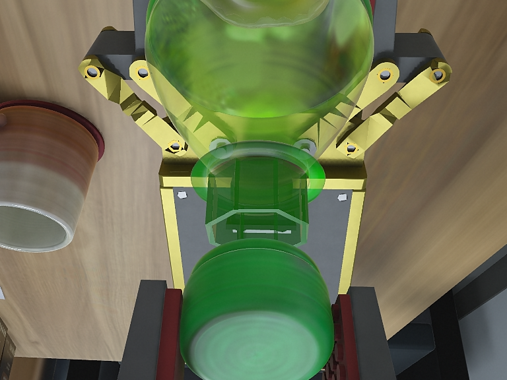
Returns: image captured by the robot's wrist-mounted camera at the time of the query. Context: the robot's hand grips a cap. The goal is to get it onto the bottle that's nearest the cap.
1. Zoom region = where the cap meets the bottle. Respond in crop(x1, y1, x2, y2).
crop(150, 120, 410, 380)
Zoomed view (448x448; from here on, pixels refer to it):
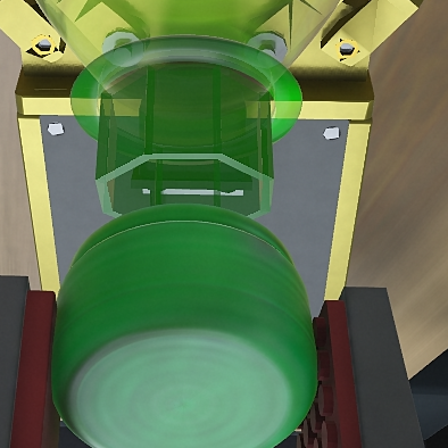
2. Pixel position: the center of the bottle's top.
[185, 196]
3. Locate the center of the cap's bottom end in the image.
[182, 286]
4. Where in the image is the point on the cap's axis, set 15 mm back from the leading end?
[183, 388]
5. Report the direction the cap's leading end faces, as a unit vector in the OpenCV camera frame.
[-0.01, -0.60, 0.80]
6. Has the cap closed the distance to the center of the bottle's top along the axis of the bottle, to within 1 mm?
No
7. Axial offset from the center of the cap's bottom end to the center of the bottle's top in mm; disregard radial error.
13.4 mm
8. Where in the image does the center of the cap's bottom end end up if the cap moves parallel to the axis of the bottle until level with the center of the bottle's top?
[183, 188]
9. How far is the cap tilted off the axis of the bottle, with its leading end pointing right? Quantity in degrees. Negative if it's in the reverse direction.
-1
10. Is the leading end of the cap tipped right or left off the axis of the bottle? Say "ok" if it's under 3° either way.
ok
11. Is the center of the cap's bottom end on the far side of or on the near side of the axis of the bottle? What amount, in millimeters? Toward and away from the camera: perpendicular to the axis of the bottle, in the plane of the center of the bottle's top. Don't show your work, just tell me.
Near side, 2.2 mm
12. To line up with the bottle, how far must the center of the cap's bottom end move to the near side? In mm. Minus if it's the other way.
-2.2
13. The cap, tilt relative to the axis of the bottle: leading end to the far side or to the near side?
Far side
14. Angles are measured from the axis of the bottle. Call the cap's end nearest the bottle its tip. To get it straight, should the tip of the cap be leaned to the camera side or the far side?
Lean it 21° to the camera side.
